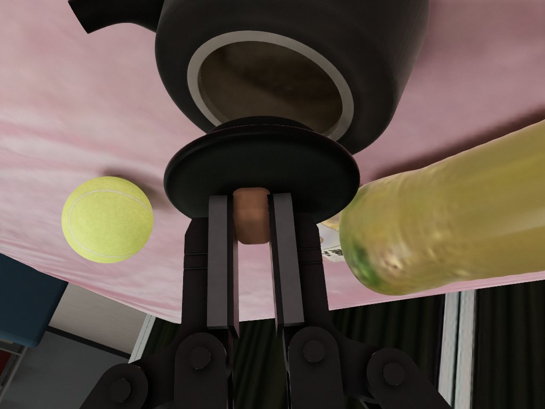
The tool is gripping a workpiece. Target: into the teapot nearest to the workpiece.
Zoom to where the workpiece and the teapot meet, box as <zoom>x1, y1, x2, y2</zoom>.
<zoom>160, 0, 480, 320</zoom>
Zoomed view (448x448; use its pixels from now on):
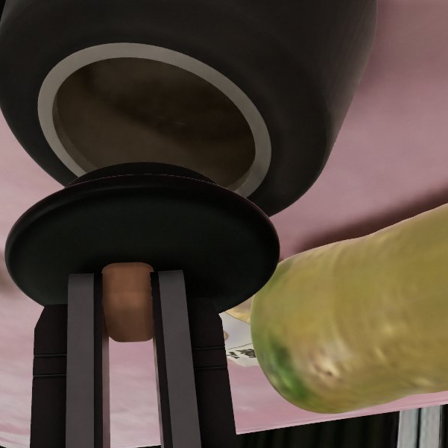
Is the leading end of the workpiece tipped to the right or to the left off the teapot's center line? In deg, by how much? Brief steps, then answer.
Leading end at (142, 220)
20 mm back along its center line: (143, 296)
If it were straight, that would be at (118, 294)
The difference has a component of 24.5 px to the right
At about 4.62 px/mm, that's 24.5 / 4.62 = 5.3 mm
Its back end leans asin(5.3 / 20) = 15° that way, so its leading end points to the left
=> Left, 15°
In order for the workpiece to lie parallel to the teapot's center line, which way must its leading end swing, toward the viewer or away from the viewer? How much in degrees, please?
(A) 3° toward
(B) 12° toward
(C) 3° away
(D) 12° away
A
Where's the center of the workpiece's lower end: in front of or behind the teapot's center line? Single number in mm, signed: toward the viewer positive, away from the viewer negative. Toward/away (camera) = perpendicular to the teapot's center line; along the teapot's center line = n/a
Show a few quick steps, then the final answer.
Leading end at (142, 220), teapot at (152, 142)
Gap along the axis ≈ 21.2 mm
Pushed straight in, it lands at (163, 151)
Its miss has a component of 5.1 px away from the viewer
Scale that way ≈ 2.66 px/mm
Offset = 5.1 / 2.66 = 1.9 mm
=> -1.9
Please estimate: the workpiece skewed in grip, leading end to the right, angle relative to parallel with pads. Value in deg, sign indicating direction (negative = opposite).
1
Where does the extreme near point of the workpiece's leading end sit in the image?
(160, 161)
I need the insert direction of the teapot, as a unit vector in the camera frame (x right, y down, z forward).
[0.24, -0.85, 0.47]
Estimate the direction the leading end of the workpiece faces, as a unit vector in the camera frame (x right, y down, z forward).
[-0.03, -0.87, 0.49]
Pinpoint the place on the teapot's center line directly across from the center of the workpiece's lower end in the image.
(129, 211)
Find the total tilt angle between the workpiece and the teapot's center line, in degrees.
16°
